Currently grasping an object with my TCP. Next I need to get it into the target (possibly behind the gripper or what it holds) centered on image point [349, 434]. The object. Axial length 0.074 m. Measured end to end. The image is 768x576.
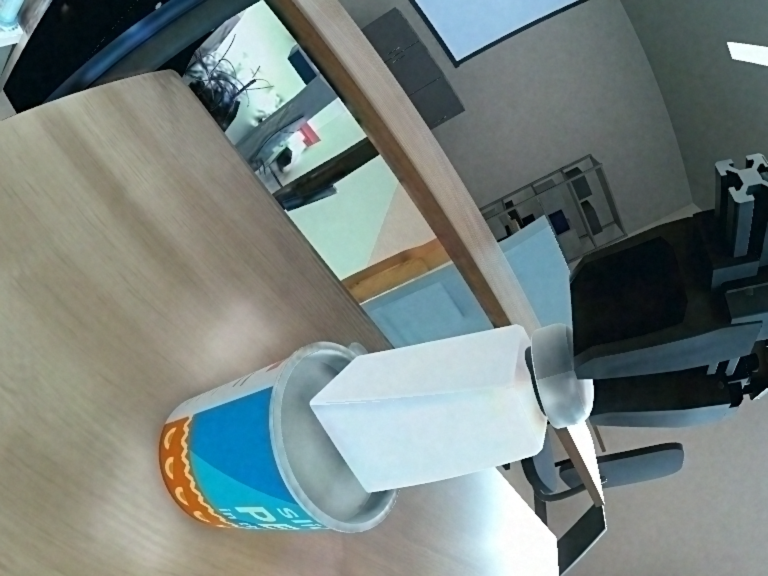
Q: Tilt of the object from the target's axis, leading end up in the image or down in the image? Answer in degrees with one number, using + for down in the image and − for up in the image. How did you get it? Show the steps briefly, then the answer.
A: Leading end at (361, 420)
50 mm back along its center line: (504, 392)
If it were straight, that would be at (502, 376)
The difference has a component of 15.8 px down in the image
At about 3.57 px/mm, that's 15.8 / 3.57 = 4.4 mm
Its back end leans asin(4.4 / 50) = 5° that way, so its leading end points up in the image
Answer: -5
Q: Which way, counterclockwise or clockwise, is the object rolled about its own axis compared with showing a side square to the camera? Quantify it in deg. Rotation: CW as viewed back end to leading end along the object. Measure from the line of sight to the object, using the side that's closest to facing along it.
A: 32° counterclockwise
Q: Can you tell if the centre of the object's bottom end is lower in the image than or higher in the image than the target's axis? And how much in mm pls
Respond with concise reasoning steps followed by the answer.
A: Leading end at (361, 420), target at (349, 434)
Gap along the axis ≈ 5.3 mm
Pushed straight in, it lands at (349, 424)
Its miss has a component of 10.0 px up in the image
Scale that way ≈ 2.91 px/mm
Offset = 10.0 / 2.91 = 3.4 mm
Answer: 3.4 mm higher
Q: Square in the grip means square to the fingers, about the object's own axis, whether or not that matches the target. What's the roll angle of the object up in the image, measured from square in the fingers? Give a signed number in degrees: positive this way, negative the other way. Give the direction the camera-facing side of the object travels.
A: 33
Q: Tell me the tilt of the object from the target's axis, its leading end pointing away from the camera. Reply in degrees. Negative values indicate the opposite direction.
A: 4
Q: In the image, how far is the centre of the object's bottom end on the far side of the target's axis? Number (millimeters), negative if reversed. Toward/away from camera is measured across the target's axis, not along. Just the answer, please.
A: 1.6
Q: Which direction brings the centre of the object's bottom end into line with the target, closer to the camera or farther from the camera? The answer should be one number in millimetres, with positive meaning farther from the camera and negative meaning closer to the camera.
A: -1.6
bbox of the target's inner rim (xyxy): [280, 349, 398, 523]
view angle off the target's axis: 53°
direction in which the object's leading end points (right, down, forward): [-0.80, 0.32, 0.50]
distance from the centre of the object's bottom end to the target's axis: 3.8 mm
